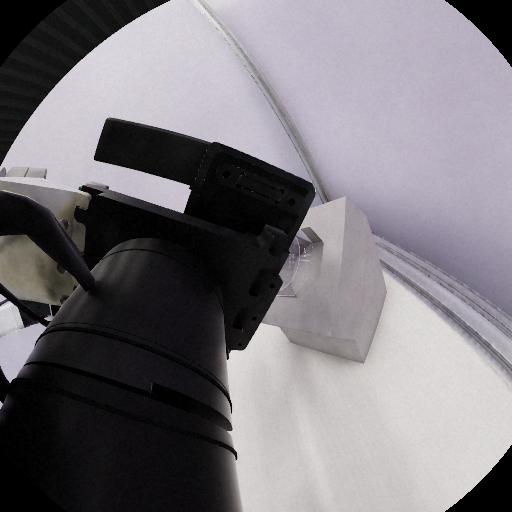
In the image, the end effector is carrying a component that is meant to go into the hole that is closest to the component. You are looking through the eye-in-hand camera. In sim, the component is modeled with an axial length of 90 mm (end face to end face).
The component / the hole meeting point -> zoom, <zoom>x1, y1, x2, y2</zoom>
<zoom>230, 210, 380, 360</zoom>
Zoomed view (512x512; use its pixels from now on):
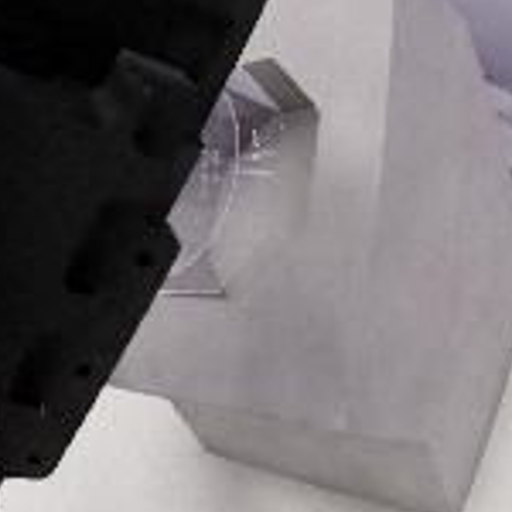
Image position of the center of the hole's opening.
[217, 177]
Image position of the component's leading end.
[196, 177]
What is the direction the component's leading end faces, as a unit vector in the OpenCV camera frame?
[0.84, 0.19, 0.50]
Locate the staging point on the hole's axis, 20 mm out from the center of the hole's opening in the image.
[166, 153]
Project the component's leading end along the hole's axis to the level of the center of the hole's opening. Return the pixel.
[233, 193]
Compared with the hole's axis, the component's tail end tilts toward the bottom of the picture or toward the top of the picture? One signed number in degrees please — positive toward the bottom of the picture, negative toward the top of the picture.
9
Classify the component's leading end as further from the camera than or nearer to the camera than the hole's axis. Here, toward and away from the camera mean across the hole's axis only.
nearer
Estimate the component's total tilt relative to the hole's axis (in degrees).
9°
